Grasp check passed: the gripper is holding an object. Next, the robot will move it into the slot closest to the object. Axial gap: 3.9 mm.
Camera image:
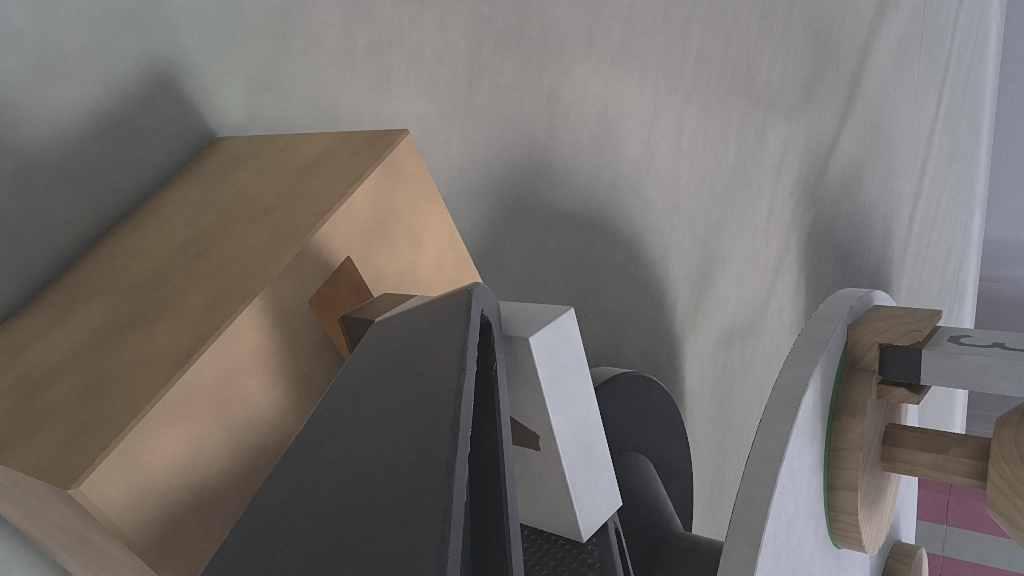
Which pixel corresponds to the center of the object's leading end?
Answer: [383, 388]
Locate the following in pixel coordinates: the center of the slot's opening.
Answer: [373, 349]
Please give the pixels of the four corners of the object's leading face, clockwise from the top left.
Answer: [332, 316], [376, 292], [429, 453], [390, 481]
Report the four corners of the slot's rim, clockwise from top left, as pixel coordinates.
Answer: [348, 254], [428, 388], [395, 436], [307, 301]
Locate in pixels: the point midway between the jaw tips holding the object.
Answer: [511, 398]
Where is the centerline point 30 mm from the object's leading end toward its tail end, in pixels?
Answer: [545, 420]
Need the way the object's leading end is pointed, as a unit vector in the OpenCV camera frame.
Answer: [-0.72, -0.04, 0.69]
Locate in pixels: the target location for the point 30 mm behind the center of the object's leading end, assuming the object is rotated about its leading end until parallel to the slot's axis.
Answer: [569, 423]
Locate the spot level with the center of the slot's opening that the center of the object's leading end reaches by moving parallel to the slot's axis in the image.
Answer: [363, 384]
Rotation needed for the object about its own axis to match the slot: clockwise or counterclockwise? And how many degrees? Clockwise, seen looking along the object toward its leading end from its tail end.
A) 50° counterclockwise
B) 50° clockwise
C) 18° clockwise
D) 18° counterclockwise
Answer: D
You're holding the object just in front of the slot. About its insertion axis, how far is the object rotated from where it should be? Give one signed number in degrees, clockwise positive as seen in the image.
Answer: +18°
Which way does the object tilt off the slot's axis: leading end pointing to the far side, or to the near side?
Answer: Far side
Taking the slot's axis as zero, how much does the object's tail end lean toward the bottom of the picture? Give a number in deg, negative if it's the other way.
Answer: 0
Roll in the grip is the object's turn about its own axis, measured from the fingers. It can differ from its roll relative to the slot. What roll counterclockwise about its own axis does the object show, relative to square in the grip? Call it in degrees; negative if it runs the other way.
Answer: -17
